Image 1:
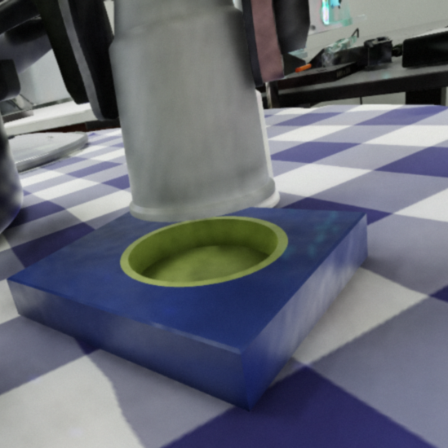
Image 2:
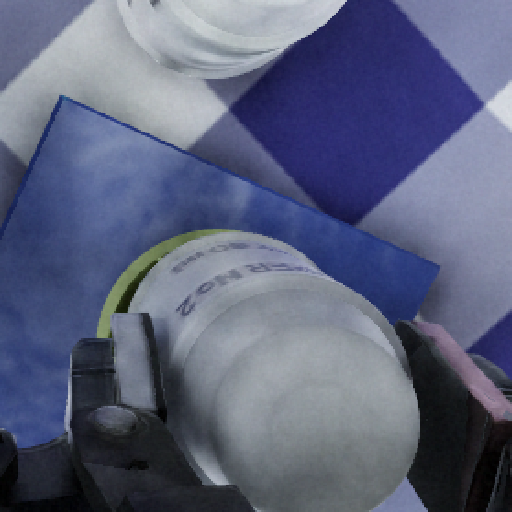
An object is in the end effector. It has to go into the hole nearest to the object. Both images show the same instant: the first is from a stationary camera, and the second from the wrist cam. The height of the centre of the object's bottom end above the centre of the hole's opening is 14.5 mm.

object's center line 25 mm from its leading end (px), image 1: (187, 121)
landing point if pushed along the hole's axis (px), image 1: (206, 240)

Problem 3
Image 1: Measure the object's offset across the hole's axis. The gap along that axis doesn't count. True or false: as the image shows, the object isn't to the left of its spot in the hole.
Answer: True

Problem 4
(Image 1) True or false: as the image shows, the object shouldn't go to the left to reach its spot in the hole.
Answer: False
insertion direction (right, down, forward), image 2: [0.03, -0.15, 0.99]
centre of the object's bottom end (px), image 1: (199, 199)
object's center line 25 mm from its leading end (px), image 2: (256, 364)

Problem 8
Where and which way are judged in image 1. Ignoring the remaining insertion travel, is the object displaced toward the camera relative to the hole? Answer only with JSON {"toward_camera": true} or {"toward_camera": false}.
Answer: {"toward_camera": false}

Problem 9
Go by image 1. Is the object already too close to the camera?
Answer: No
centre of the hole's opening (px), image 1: (199, 246)
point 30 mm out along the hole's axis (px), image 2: (237, 383)
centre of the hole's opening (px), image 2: (214, 346)
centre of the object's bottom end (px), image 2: (233, 340)

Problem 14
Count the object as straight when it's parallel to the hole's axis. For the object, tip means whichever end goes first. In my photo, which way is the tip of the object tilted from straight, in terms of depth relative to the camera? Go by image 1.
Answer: Toward the camera

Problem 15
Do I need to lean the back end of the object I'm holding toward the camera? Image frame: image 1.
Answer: Yes.
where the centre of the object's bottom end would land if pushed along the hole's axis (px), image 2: (222, 325)
